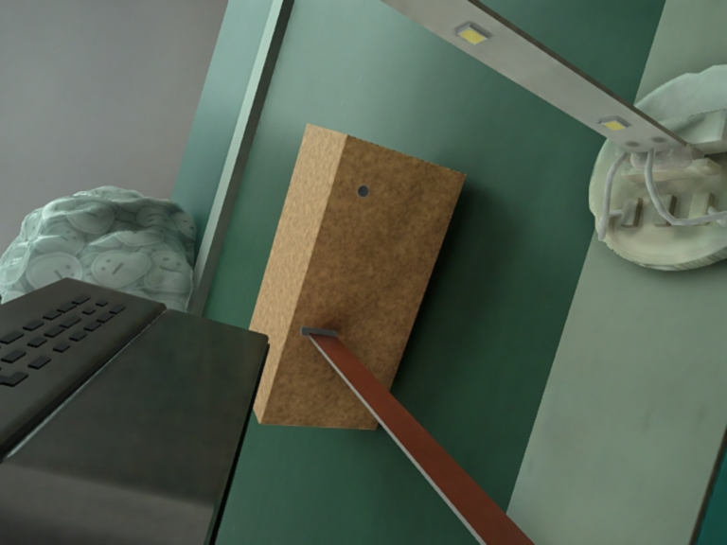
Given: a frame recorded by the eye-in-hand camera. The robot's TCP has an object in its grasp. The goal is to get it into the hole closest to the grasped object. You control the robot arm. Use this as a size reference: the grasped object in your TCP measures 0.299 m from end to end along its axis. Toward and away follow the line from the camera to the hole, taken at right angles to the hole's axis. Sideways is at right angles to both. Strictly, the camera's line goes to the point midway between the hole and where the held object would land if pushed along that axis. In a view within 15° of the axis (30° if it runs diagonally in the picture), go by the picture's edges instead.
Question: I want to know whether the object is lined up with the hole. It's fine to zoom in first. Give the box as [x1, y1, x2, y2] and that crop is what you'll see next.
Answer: [260, 320, 360, 420]
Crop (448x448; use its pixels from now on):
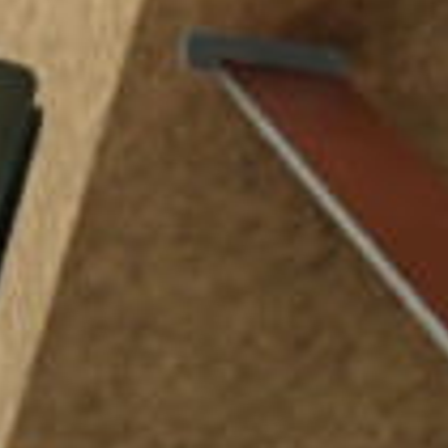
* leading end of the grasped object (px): (275, 71)
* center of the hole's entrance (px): (261, 63)
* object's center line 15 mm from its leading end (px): (355, 162)
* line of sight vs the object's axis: 32°
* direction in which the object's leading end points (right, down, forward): [-0.41, -0.29, 0.86]
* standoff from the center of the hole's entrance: 1.0 mm
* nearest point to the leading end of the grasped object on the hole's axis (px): (266, 69)
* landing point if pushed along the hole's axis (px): (271, 65)
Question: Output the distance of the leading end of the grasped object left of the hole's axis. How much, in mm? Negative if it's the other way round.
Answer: -0.5
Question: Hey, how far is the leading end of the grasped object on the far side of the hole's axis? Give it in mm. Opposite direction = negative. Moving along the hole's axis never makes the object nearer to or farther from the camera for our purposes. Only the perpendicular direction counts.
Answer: +0.6
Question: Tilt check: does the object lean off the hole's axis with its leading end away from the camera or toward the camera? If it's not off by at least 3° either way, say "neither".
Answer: neither
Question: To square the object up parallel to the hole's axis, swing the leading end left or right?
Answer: right
